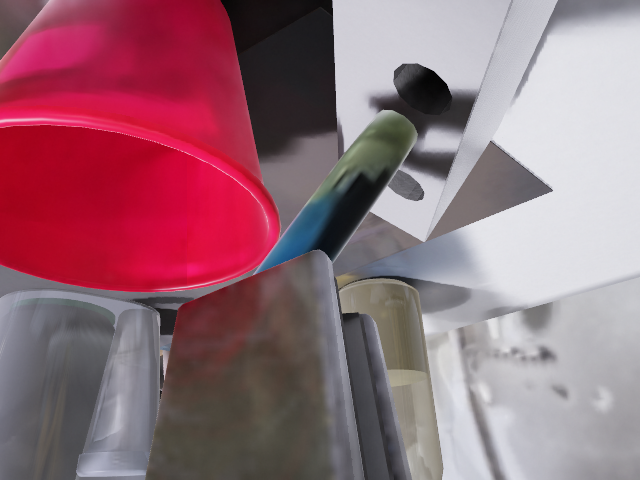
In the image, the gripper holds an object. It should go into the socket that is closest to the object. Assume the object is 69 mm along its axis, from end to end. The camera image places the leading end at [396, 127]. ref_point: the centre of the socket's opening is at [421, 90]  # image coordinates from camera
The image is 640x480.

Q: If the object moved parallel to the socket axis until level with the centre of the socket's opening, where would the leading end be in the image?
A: [413, 104]

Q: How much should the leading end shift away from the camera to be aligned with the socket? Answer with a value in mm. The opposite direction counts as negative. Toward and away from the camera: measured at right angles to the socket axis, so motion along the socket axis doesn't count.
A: -5

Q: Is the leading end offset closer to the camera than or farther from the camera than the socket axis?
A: farther

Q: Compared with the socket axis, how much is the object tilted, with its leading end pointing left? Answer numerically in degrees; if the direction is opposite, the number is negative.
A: 0

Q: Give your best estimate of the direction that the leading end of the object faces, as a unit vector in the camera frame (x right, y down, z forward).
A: [0.56, -0.77, 0.31]

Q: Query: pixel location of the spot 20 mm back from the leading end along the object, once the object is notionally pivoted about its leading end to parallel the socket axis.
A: [342, 200]

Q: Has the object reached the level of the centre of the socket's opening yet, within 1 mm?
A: no

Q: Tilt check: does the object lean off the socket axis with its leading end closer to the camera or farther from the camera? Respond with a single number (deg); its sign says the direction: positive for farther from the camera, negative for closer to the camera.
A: 1

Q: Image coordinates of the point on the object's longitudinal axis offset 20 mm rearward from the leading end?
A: [342, 200]
